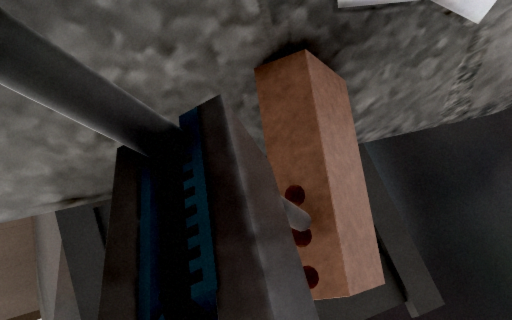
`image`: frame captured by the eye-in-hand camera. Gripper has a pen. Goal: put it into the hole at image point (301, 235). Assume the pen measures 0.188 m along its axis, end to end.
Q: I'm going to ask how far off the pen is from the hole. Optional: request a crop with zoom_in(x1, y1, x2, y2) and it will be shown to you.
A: zoom_in(240, 180, 340, 280)
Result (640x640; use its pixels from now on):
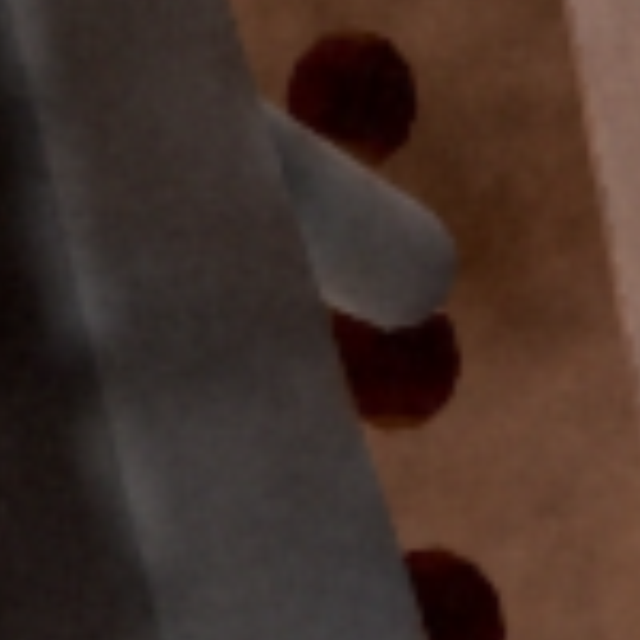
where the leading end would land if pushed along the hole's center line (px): (437, 271)
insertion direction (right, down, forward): [0.50, 0.13, 0.86]
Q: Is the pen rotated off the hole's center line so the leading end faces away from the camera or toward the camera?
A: away
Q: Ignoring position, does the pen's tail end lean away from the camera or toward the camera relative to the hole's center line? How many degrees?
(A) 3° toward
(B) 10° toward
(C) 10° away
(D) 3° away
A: B
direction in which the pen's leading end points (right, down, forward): [0.33, 0.26, 0.91]
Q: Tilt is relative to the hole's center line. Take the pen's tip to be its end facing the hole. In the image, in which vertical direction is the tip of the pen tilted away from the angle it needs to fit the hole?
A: Down
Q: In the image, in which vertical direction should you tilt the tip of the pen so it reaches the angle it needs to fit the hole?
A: Up
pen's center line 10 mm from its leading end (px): (360, 245)
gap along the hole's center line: 5.1 mm
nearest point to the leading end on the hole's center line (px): (356, 358)
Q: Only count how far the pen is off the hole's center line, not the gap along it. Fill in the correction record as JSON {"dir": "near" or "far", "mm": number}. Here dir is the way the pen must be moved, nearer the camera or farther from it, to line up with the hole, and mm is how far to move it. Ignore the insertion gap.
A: {"dir": "far", "mm": 3.1}
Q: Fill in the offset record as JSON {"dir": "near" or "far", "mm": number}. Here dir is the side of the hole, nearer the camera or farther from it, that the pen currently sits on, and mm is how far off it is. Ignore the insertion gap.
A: {"dir": "near", "mm": 3.1}
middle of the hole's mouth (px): (392, 357)
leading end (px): (403, 270)
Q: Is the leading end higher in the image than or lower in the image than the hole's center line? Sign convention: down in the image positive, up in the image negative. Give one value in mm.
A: -5.2
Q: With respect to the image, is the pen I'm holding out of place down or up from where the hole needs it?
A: up
